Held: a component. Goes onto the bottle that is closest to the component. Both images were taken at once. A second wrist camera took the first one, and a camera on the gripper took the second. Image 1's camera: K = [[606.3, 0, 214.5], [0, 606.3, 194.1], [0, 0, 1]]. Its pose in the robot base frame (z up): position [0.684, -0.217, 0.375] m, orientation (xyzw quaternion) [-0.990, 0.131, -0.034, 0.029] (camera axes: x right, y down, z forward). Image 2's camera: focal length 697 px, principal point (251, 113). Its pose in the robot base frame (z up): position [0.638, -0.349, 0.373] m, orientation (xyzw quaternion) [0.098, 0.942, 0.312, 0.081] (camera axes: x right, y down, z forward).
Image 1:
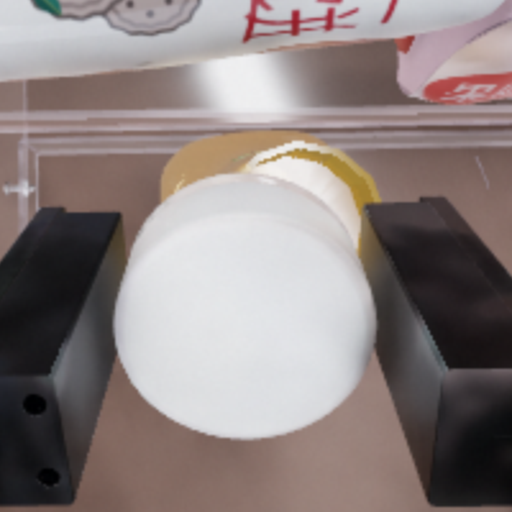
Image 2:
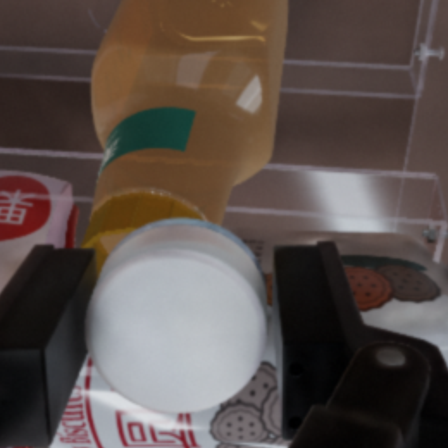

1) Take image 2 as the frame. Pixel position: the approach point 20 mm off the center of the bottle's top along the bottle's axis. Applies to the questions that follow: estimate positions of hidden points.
(122, 340)
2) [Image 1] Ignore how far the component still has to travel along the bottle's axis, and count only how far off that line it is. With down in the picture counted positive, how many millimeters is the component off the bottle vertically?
9.6 mm
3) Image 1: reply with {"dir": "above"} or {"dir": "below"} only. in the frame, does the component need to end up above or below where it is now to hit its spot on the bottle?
{"dir": "above"}
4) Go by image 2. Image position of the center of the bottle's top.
(141, 273)
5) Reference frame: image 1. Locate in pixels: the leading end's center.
(243, 280)
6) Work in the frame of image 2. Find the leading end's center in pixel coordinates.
(182, 296)
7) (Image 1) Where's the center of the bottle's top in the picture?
(303, 225)
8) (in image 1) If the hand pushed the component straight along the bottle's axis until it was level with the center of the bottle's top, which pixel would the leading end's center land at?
(235, 275)
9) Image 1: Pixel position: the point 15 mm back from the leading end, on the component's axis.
(244, 330)
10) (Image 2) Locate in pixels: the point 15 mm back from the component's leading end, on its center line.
(176, 330)
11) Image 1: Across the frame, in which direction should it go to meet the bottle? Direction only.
right
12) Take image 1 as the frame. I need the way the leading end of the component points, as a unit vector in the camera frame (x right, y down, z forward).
[0.03, -0.35, 0.94]
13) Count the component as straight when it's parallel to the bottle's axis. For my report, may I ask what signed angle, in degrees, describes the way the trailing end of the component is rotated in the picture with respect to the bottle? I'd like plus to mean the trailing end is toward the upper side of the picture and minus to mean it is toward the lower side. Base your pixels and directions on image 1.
-24°
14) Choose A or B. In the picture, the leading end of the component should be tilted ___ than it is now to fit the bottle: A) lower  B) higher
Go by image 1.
A
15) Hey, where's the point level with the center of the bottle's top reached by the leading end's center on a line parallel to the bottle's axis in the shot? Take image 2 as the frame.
(191, 252)
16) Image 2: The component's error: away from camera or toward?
Toward the camera.
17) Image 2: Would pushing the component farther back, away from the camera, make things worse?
No
